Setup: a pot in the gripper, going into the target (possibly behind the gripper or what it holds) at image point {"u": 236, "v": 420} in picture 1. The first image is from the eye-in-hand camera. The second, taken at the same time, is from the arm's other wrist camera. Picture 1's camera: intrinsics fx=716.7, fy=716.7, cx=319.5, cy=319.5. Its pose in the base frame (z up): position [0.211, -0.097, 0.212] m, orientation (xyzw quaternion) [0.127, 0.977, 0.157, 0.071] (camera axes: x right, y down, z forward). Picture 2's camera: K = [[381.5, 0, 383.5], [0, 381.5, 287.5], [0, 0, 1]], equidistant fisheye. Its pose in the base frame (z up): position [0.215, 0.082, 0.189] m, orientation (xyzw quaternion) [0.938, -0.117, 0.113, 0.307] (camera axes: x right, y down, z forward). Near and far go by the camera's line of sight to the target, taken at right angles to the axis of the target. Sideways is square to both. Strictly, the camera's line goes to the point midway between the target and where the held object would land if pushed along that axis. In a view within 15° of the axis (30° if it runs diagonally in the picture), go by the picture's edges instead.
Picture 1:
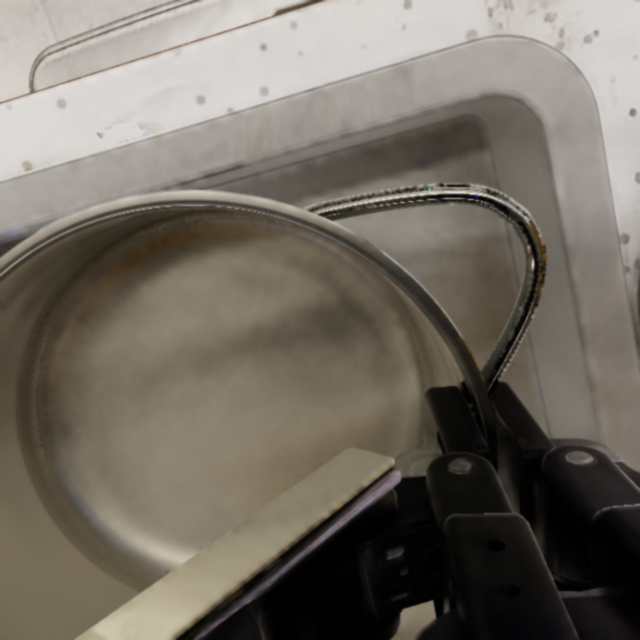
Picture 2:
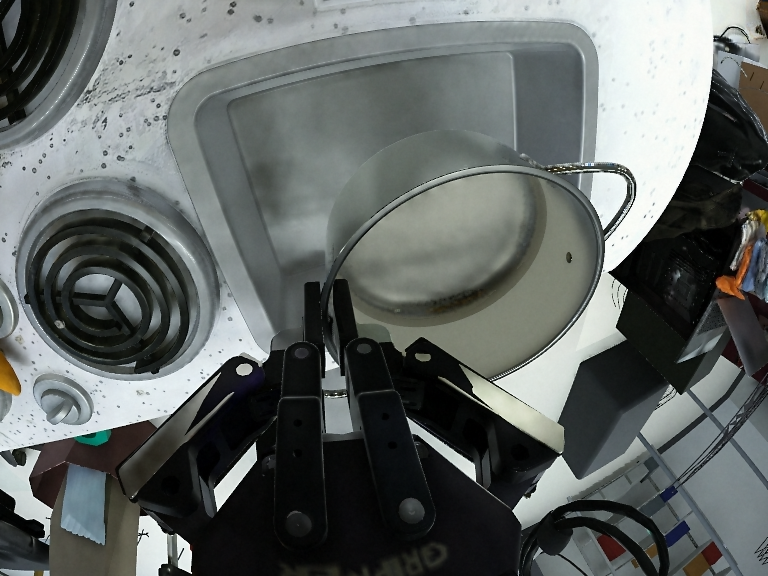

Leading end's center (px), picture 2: (435, 229)
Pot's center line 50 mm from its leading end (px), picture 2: (466, 291)
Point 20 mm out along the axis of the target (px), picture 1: (222, 450)

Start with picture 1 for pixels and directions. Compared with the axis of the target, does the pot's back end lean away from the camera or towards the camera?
Towards
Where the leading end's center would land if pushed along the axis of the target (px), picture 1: (247, 378)
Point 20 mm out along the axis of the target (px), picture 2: (448, 203)
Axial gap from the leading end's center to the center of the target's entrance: 19.4 mm
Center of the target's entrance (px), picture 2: (433, 190)
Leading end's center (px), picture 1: (235, 404)
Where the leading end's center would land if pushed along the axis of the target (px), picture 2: (422, 215)

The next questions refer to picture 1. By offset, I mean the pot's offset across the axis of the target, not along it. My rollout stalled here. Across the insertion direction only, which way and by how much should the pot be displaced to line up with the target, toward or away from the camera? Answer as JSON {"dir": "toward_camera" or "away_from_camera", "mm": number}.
{"dir": "away_from_camera", "mm": 16.0}
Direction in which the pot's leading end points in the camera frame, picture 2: [-0.17, -0.65, 0.74]

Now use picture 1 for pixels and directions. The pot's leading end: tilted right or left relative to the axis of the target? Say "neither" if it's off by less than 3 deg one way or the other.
neither

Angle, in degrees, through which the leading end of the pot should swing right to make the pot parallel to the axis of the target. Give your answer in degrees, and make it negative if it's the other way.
2
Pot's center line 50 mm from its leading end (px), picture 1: (210, 473)
